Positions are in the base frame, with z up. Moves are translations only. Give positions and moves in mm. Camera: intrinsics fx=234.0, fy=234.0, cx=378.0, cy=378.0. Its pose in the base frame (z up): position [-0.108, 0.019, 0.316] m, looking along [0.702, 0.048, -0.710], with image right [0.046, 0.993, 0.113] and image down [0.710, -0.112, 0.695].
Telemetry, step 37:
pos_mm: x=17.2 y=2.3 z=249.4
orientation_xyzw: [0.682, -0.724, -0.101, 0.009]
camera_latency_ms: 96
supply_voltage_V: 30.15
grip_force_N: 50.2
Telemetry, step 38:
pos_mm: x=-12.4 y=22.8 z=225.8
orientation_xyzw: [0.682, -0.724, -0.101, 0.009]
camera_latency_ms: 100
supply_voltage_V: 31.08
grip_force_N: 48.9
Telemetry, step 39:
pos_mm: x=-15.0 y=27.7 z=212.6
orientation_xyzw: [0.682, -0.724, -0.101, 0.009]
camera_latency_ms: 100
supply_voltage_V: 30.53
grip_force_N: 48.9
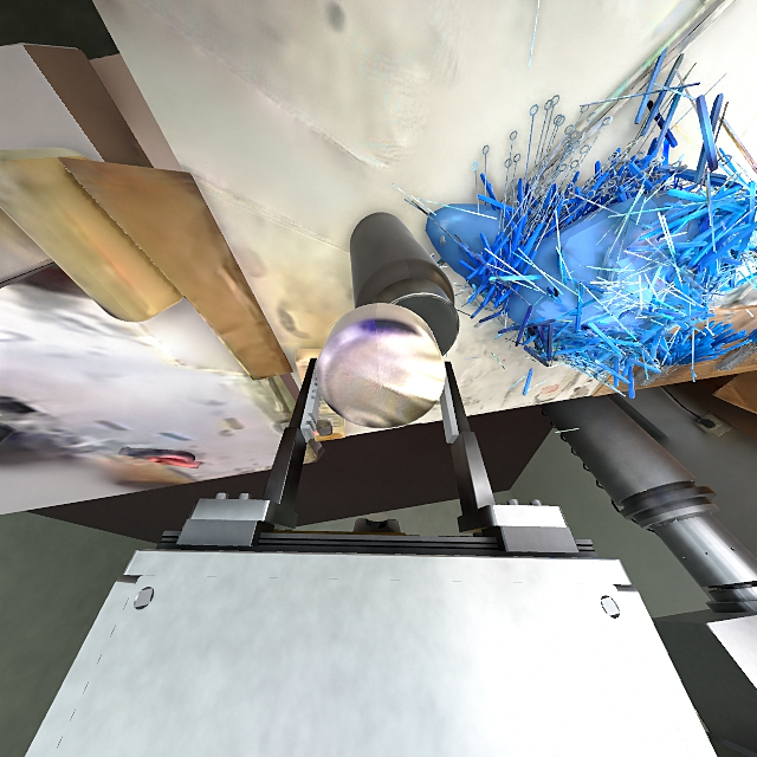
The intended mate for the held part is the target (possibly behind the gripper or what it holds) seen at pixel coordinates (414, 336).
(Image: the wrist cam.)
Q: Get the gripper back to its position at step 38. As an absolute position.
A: x=-12.4 y=22.8 z=225.8
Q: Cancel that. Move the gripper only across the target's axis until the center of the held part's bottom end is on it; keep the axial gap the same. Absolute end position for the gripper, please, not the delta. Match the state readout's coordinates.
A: x=-19.3 y=51.4 z=212.6
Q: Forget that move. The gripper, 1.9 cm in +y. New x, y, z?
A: x=-15.0 y=46.7 z=212.6
